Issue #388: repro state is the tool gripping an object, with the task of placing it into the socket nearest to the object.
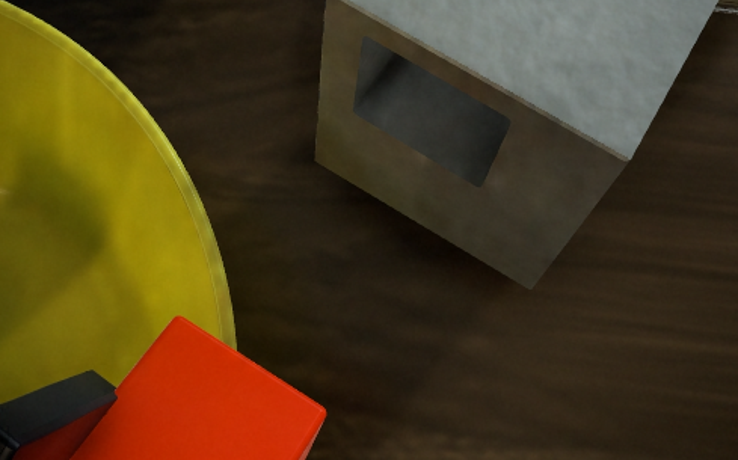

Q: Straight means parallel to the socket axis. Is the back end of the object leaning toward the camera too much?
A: Yes
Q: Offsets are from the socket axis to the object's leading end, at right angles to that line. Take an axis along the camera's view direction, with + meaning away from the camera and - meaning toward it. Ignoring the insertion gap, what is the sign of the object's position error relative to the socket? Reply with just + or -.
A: +
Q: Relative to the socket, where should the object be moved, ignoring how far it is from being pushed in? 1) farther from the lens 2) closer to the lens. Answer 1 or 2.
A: 2
